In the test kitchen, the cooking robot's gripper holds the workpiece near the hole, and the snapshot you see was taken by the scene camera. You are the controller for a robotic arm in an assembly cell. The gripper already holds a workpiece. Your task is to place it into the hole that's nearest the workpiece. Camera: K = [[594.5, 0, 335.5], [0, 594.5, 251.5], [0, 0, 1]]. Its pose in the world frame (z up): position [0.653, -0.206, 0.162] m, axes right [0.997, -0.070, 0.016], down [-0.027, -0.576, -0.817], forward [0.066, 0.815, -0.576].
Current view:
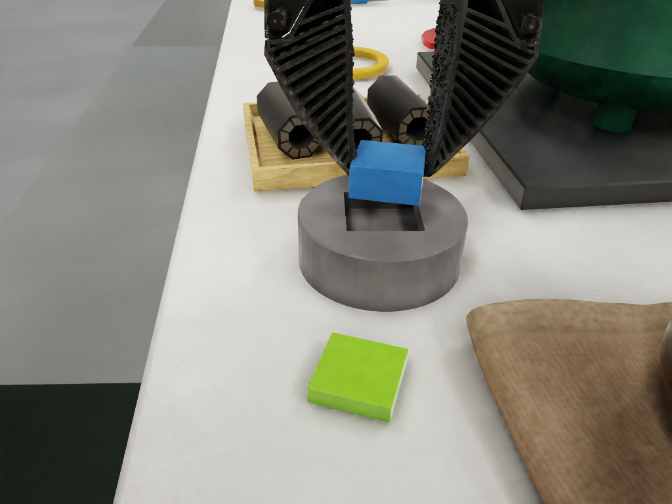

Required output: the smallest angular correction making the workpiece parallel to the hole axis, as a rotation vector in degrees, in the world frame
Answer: [3, -1, 0]

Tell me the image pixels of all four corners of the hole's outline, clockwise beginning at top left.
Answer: (343, 192), (414, 192), (425, 231), (346, 231)

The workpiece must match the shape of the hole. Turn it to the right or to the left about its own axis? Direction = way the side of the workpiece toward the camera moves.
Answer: right

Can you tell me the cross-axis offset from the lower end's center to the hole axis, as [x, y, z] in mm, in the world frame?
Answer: [-1.3, -0.9, 0.0]

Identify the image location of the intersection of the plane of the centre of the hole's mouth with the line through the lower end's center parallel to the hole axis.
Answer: (385, 209)

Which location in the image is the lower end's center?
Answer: (387, 187)

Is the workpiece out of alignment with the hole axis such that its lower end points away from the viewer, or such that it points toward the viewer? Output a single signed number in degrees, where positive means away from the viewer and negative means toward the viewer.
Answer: -3

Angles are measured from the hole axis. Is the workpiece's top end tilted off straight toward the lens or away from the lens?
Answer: Away from the lens, 3 degrees.

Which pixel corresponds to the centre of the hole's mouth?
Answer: (382, 210)

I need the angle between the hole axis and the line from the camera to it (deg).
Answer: 59 deg

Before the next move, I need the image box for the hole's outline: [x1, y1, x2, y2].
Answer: [343, 192, 425, 231]

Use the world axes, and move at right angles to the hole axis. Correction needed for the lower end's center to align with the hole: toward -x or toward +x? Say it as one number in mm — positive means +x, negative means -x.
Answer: -1.3

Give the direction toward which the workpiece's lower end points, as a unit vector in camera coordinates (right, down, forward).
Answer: [-0.03, 0.85, 0.53]

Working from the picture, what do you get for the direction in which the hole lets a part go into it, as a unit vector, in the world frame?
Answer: [0.00, 0.00, -1.00]

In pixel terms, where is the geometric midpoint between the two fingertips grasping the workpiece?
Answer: (389, 176)
